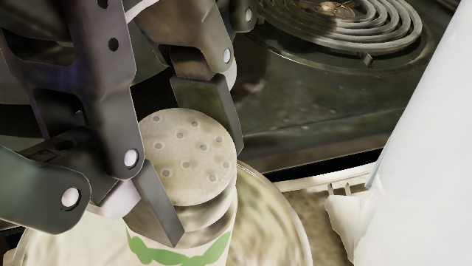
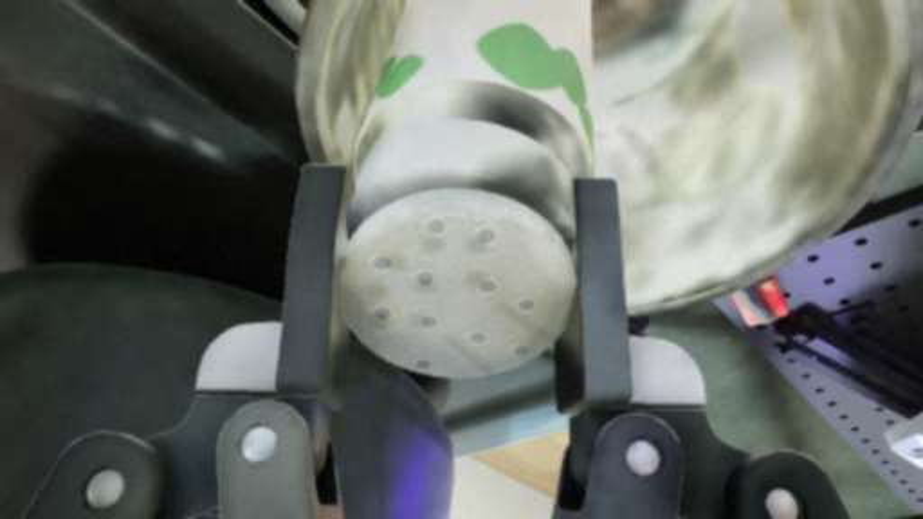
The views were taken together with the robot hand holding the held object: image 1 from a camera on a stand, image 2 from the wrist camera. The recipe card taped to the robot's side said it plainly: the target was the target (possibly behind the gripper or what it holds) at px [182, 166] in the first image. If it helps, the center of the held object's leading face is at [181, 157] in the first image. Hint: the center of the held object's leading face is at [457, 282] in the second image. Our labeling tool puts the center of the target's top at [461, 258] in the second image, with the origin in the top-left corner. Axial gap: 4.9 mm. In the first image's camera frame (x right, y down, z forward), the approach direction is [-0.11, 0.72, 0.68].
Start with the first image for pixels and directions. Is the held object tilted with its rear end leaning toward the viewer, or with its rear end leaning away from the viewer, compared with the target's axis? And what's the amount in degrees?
Toward, 11°

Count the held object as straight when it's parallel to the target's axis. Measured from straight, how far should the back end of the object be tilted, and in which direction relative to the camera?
11°, away from the camera
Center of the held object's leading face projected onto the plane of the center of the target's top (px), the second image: [460, 260]
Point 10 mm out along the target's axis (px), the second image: [454, 306]
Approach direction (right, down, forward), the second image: [0.11, -0.77, 0.63]

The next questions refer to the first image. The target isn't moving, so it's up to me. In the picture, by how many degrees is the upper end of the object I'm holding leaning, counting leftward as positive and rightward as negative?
-7°

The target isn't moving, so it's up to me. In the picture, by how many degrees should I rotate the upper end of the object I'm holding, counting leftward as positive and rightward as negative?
7°
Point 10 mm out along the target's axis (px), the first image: [182, 148]
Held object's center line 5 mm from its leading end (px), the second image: [456, 303]
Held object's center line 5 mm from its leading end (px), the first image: [183, 149]
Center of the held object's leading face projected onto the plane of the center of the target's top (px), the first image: [181, 166]

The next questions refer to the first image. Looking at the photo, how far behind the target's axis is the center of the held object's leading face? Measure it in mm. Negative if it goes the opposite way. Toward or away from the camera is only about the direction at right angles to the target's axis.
0.3
